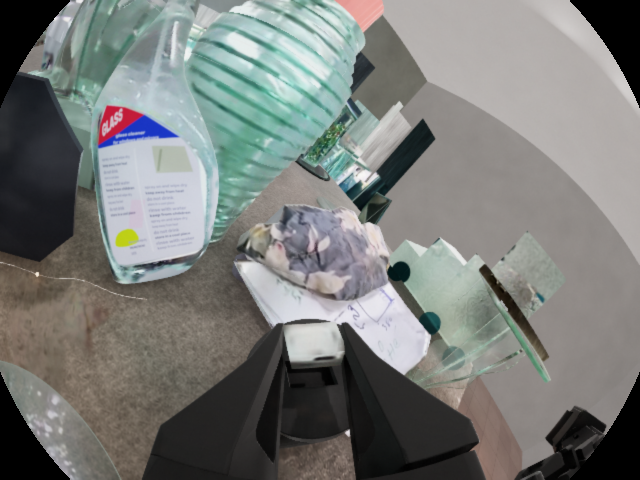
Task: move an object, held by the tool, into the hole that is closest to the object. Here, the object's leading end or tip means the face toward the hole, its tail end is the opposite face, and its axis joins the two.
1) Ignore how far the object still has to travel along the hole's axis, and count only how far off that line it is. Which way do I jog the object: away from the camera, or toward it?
toward
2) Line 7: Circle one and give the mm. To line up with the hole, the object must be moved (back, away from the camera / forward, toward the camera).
Forward, toward the camera, 2.7 mm
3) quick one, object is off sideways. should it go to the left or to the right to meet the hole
to the left
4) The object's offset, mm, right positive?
1.7 mm
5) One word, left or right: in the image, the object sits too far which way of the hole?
right
